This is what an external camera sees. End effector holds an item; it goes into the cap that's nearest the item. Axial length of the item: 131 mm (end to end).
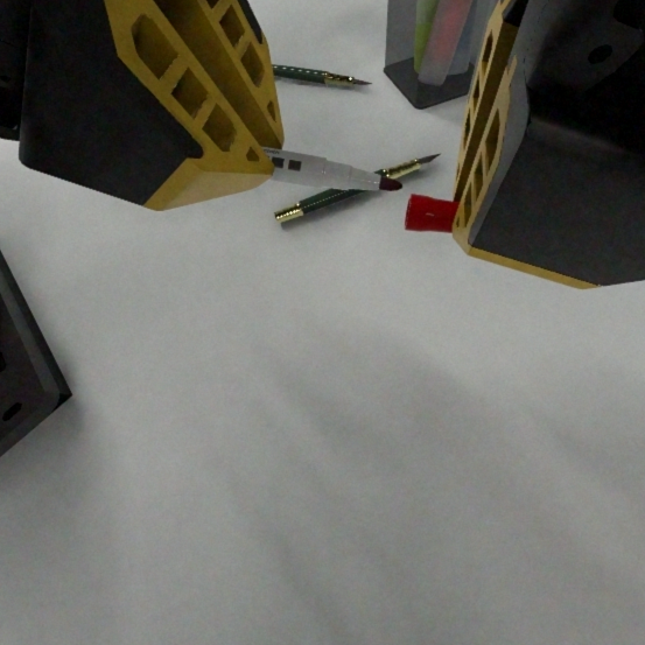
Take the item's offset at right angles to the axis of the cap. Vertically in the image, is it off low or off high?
High
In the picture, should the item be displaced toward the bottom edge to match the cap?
Yes
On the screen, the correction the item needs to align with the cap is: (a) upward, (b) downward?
(b) downward
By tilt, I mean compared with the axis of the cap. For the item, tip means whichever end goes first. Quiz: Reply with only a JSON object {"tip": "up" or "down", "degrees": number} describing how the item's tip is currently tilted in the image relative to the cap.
{"tip": "down", "degrees": 3}
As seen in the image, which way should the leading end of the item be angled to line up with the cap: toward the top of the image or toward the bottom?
top
